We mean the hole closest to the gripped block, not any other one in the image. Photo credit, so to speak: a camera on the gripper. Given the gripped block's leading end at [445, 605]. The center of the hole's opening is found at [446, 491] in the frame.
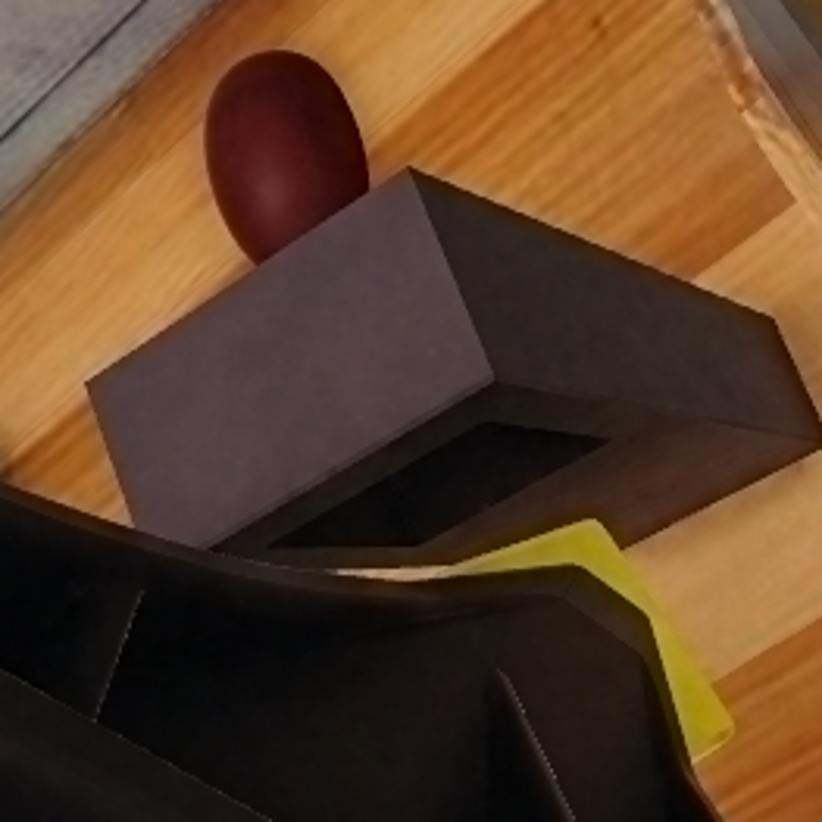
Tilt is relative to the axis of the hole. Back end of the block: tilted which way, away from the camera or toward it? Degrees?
Toward the camera, 3°
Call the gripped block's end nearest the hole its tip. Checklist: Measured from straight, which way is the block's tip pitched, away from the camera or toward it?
The tip is pitched 3° away from the camera.
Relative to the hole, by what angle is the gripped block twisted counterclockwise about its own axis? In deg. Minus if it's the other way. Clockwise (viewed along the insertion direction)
13
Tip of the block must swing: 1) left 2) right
2
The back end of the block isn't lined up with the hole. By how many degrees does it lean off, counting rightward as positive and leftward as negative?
+10°
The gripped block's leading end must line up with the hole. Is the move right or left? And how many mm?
Right, 4.9 mm
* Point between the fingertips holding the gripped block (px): [501, 672]
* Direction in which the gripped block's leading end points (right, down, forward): [-0.54, -0.81, 0.23]
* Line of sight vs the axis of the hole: 76°
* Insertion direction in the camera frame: [-0.38, -0.90, 0.21]
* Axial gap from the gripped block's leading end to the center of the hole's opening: 12.2 mm
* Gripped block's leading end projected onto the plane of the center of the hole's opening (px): [406, 506]
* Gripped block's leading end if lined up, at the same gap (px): [485, 589]
